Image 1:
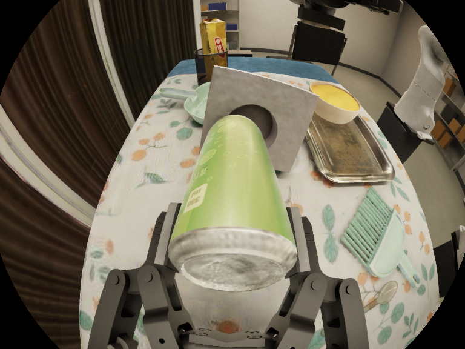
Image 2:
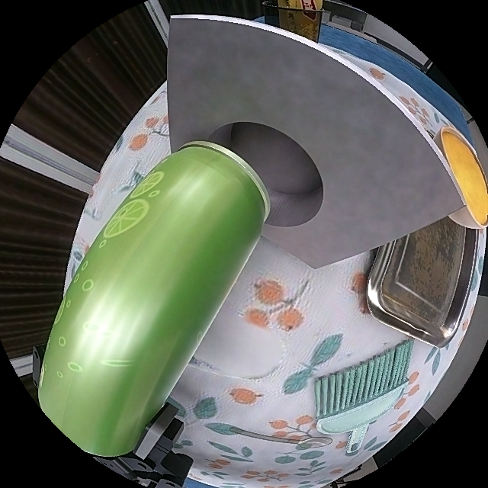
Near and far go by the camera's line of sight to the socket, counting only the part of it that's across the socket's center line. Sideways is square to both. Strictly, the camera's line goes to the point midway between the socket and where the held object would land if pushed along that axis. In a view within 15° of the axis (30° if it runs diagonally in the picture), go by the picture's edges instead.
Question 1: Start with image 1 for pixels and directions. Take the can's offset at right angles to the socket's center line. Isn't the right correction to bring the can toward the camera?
Yes
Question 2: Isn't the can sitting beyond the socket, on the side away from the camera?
Yes
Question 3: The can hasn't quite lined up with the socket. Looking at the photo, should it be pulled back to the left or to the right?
It should be pulled back to the right.
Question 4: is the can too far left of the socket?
yes
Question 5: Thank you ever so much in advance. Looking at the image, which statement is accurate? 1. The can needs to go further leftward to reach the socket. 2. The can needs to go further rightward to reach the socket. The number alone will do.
2
